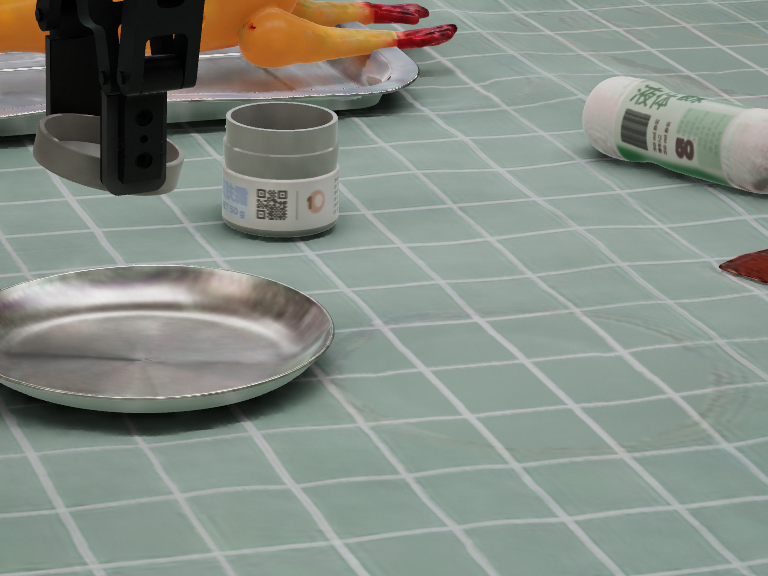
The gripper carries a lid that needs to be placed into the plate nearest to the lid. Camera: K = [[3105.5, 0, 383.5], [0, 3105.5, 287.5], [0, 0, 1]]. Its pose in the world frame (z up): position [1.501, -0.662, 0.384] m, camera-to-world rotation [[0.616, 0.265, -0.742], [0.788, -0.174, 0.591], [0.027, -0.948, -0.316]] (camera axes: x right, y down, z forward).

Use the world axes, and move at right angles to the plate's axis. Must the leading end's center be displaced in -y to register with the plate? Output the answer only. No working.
no
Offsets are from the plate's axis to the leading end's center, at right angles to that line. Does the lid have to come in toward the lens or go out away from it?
in
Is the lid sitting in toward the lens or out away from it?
out
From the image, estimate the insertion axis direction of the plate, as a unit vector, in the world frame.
[0.00, 0.00, -1.00]
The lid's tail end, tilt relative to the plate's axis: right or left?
right
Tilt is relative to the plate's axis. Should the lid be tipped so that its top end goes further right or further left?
left
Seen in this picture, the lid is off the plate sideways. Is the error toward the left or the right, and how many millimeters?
Toward the left, 12.9 mm
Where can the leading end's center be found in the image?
(104, 169)
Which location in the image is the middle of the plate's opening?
(140, 330)
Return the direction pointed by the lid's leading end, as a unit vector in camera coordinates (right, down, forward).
[-0.25, 0.92, 0.30]
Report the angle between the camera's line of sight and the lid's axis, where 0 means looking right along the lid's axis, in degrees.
73 degrees
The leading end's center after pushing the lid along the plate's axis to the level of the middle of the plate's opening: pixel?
(105, 322)
